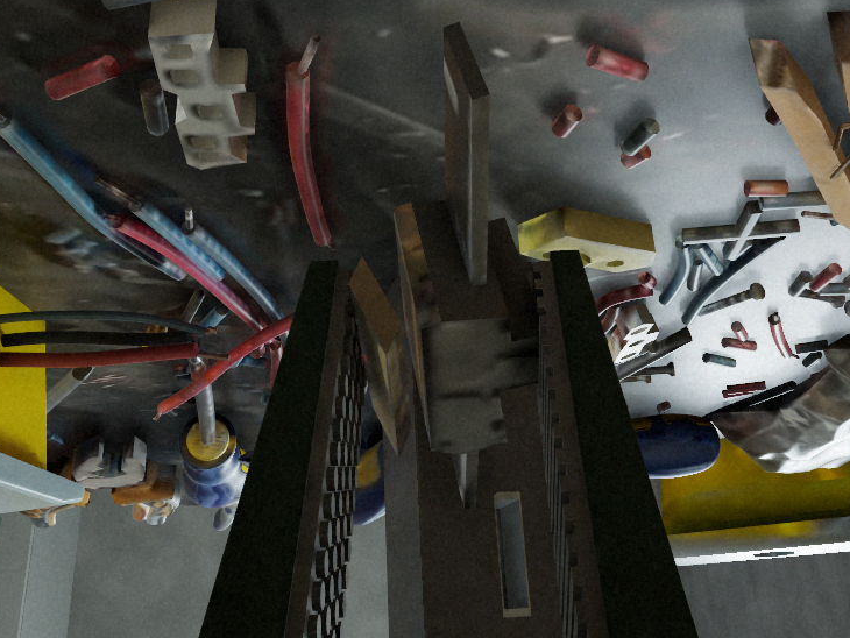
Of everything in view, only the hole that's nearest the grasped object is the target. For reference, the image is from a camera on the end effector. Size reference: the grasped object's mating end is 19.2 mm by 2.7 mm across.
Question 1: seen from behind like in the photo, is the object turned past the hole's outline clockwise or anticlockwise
anticlockwise
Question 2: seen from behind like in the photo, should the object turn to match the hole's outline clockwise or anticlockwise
clockwise
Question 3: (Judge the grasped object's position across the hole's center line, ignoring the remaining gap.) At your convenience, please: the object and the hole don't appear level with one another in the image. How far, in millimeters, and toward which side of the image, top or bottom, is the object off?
Toward the top, 19.7 mm
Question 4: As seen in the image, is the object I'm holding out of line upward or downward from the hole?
upward
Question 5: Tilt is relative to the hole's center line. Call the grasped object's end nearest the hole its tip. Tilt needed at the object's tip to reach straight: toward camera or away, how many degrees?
Toward, 4°
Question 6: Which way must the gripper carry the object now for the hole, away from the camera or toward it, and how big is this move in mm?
Away from the camera, 6.8 mm.
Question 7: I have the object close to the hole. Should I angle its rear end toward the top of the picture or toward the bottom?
Bottom
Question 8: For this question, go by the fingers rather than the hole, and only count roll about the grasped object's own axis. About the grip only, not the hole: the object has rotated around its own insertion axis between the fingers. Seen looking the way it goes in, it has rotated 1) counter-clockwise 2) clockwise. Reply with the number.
1
